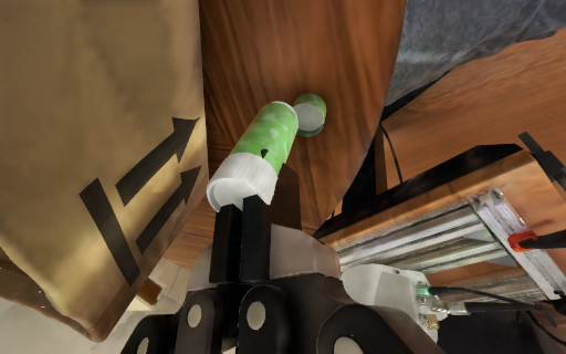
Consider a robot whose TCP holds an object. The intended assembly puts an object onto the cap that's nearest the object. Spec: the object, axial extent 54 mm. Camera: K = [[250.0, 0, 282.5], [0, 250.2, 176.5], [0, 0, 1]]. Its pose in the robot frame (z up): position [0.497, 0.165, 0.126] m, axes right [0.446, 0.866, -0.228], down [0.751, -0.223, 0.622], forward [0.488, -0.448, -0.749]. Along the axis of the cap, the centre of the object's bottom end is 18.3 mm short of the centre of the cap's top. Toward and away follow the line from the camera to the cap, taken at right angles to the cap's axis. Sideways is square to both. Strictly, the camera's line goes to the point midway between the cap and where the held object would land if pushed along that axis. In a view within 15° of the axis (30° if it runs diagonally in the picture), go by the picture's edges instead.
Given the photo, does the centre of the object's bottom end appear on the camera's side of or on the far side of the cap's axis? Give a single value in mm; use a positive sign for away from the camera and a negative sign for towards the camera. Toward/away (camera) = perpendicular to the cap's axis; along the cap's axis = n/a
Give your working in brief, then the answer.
Leading end at (280, 118), cap at (306, 116)
Gap along the axis ≈ 18.3 mm
Pushed straight on, it lands at (288, 101)
Its miss has a component of 5.9 px towards the camera
Scale that way ≈ 1.84 px/mm
Offset = 5.9 / 1.84 = 3.2 mm
=> -3.2

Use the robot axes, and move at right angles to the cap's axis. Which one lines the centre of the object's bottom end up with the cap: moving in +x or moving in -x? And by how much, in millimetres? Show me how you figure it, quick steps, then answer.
Move right ≈ 11.3 mm, along [0.73, 0.68, 0.00]
Move away from the camera ≈ 3.2 mm, along [0.68, -0.73, 0.00]
x: 11.3 × 0.73 + 3.2 × 0.68 = 10.4 mm
=> +x, 10.4 mm

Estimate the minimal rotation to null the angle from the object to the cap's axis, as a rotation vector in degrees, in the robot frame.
[1, 0, 0]

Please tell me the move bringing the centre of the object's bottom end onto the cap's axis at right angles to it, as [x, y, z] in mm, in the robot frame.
[10.5, 5.3, 0.0]

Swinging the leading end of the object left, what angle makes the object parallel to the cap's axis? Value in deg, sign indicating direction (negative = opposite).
-1
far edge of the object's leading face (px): (274, 132)
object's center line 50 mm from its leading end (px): (241, 193)
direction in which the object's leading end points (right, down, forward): [0.22, -0.62, 0.75]
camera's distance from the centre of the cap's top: 13.2 cm
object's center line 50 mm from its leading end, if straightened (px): (240, 193)
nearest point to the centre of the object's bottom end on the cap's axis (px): (300, 134)
